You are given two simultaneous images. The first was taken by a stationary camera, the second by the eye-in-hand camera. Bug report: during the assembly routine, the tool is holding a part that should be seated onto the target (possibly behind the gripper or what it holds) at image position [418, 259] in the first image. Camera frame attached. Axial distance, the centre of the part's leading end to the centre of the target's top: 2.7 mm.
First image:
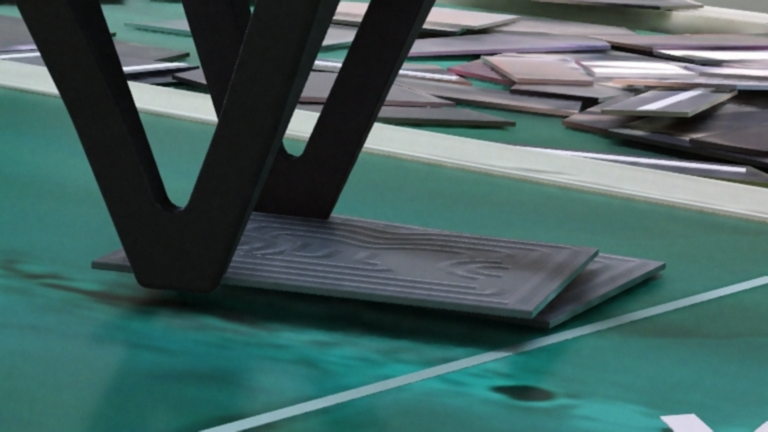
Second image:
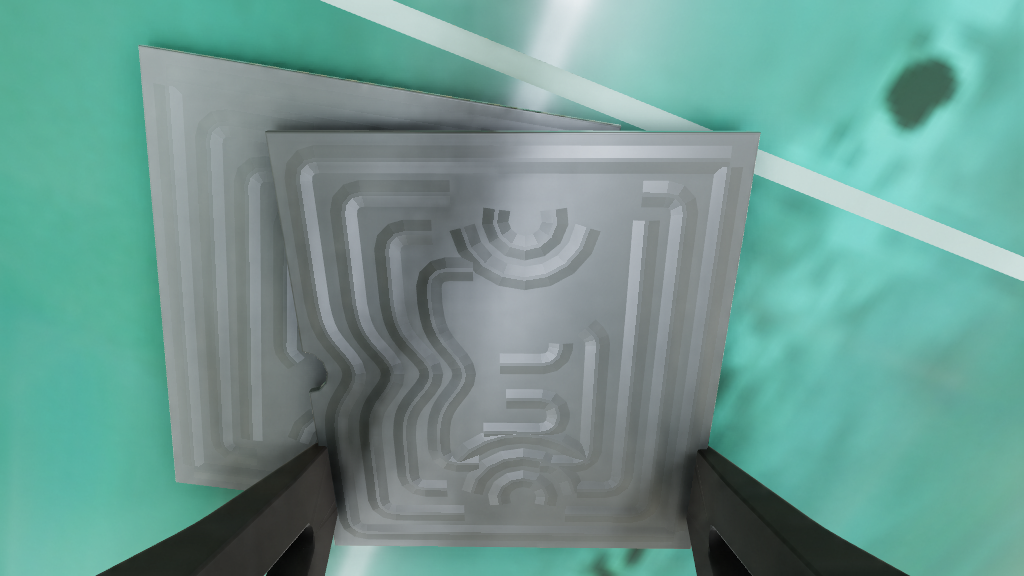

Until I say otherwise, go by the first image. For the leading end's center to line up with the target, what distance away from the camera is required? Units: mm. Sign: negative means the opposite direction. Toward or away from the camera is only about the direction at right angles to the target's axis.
22.5
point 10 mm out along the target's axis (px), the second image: (353, 359)
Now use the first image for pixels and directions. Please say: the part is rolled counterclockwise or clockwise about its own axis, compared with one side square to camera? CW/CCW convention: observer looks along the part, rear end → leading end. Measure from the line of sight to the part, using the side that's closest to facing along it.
clockwise
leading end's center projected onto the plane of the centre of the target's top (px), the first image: (356, 277)
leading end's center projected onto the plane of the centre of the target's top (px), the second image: (512, 359)
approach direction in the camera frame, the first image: [-0.07, 0.98, 0.18]
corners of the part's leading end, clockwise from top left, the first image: (91, 271), (211, 215), (598, 257), (531, 321)
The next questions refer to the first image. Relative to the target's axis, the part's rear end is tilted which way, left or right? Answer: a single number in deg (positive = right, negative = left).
0
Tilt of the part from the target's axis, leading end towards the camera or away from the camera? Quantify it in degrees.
towards, 1°
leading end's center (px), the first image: (357, 263)
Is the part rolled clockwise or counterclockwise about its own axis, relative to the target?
counterclockwise
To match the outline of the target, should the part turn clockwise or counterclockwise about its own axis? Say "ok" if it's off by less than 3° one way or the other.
clockwise
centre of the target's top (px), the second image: (368, 328)
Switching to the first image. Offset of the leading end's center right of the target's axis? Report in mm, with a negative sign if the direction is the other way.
-11.5
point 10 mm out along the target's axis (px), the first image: (422, 209)
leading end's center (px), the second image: (512, 368)
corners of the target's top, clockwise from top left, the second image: (133, 41), (625, 124), (530, 528), (173, 484)
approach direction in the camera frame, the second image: [0.00, -0.41, 0.91]
